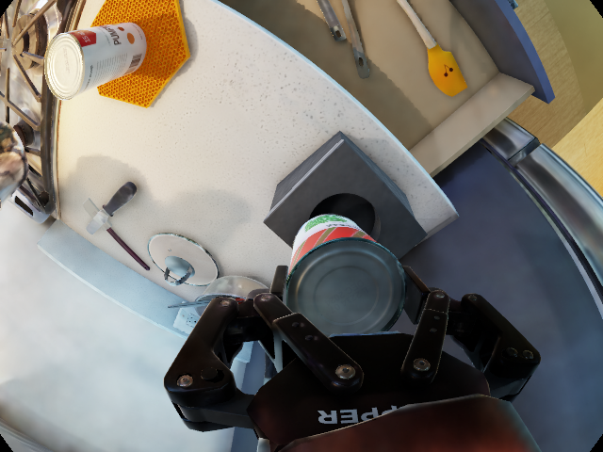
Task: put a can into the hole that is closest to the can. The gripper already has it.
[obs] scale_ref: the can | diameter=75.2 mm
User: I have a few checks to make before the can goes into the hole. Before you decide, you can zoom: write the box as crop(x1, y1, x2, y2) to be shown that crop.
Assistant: crop(240, 140, 480, 380)
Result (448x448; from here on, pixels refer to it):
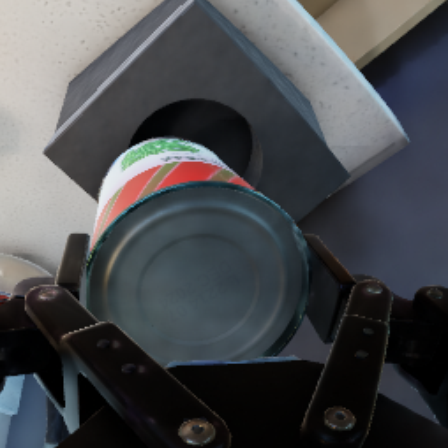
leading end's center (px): (167, 205)
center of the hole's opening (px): (194, 166)
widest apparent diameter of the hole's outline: 137 px
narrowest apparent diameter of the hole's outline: 127 px
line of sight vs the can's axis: 16°
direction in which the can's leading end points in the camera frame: [0.01, -0.17, 0.99]
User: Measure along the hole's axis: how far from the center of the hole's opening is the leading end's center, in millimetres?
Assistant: Hard to tell at this size: about 1 to 29 mm. A closer look would help.
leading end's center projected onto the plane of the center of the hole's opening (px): (166, 186)
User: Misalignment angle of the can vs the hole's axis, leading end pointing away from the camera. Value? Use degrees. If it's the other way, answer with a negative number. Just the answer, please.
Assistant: 10
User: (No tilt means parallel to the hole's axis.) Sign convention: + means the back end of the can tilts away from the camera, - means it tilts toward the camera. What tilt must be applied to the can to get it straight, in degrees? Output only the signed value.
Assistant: +10
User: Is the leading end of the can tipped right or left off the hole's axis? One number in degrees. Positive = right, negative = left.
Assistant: -5
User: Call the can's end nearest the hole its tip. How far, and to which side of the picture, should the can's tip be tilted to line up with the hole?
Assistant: 5° to the right
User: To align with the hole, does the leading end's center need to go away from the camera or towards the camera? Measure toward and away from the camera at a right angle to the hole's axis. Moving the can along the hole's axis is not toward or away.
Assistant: towards
